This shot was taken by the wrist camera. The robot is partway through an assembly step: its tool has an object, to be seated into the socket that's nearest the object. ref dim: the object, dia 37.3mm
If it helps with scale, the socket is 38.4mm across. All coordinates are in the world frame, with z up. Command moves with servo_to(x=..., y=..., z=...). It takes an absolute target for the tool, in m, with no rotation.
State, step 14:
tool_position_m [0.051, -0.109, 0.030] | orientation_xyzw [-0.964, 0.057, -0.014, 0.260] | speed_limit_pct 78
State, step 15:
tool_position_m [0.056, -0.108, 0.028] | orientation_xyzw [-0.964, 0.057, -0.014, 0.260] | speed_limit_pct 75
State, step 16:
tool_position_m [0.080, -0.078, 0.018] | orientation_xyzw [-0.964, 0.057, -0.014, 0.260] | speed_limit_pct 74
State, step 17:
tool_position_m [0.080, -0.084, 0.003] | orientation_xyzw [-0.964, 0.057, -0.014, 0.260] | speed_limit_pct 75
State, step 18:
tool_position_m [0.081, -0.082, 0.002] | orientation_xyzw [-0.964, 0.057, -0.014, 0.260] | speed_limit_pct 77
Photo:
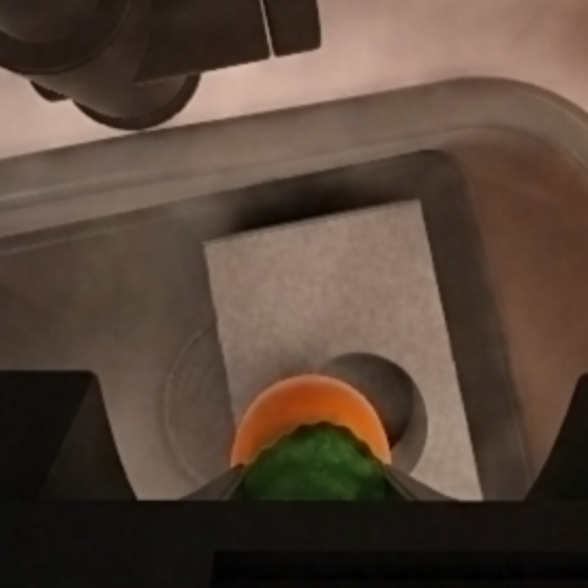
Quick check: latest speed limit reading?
77%
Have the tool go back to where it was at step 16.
servo_to(x=0.080, y=-0.078, z=0.018)
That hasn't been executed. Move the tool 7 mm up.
servo_to(x=0.081, y=-0.082, z=0.009)
